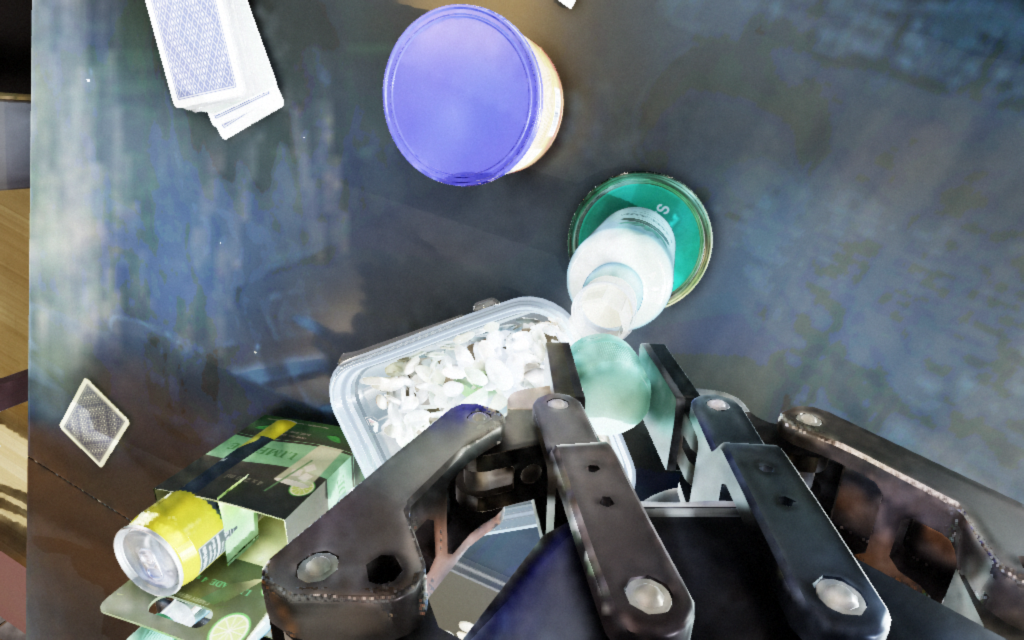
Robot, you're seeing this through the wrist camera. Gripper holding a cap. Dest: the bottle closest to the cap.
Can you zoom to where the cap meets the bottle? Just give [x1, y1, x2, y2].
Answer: [520, 270, 680, 430]
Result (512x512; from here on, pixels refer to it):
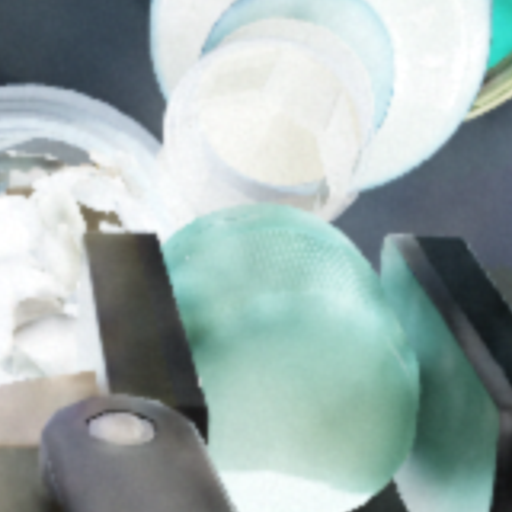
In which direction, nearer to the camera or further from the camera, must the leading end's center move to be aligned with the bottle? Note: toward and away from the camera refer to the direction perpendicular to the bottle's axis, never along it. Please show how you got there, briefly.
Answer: Leading end at (251, 314), bottle at (247, 179)
Gap along the axis ≈ 14.8 mm
Pushed straight on, it lands at (270, 262)
Its miss has a component of 68.2 px further from the camera
Scale that way ≈ 8.52 px/mm
Offset = 68.2 / 8.52 = 8.0 mm
Answer: Nearer
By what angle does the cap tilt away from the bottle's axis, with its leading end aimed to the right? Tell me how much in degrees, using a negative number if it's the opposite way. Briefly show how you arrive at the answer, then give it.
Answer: Leading end at (251, 314)
20 mm back along its center line: (287, 412)
If it were straight, that would be at (219, 398)
The difference has a component of 67.8 px to the right
At about 11.14 px/mm, that's 67.8 / 11.14 = 6.1 mm
Its back end leans asin(6.1 / 20) = 18° that way, so its leading end points to the left
Answer: -18
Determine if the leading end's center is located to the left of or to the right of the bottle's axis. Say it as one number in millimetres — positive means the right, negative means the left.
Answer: 5.8
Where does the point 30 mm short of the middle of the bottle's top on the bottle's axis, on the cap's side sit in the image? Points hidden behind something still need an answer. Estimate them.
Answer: (200, 280)
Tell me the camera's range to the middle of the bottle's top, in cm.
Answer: 19.0 cm
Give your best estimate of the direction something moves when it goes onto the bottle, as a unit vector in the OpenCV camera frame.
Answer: [0.29, -0.30, 0.91]
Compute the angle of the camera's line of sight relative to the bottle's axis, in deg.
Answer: 20
